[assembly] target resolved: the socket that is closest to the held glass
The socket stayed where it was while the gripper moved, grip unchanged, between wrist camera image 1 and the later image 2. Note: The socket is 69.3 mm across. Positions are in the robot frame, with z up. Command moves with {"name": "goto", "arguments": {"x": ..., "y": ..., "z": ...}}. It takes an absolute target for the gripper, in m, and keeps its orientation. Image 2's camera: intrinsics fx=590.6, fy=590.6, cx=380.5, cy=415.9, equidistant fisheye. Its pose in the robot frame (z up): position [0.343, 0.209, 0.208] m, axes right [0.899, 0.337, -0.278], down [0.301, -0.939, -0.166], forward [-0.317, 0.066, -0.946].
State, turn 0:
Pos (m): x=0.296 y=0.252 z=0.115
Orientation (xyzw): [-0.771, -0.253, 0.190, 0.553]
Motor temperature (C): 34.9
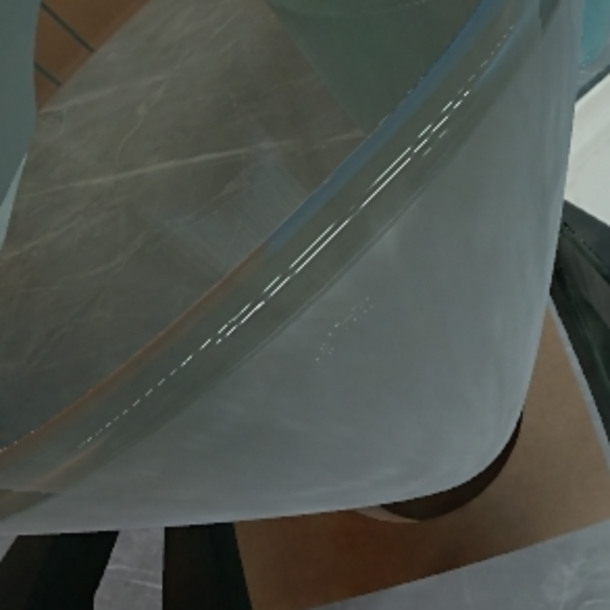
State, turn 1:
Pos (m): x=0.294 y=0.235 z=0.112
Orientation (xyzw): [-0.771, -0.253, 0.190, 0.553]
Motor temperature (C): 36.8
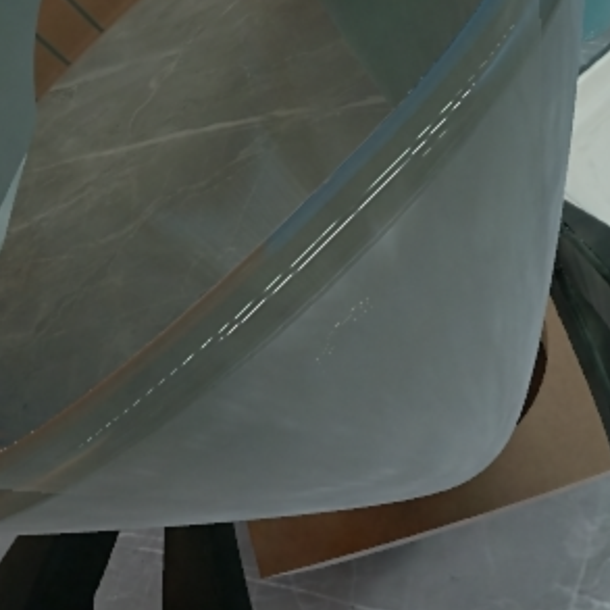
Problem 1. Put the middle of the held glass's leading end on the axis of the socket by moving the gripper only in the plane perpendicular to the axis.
{"name": "goto", "arguments": {"x": 0.292, "y": 0.248, "z": 0.112}}
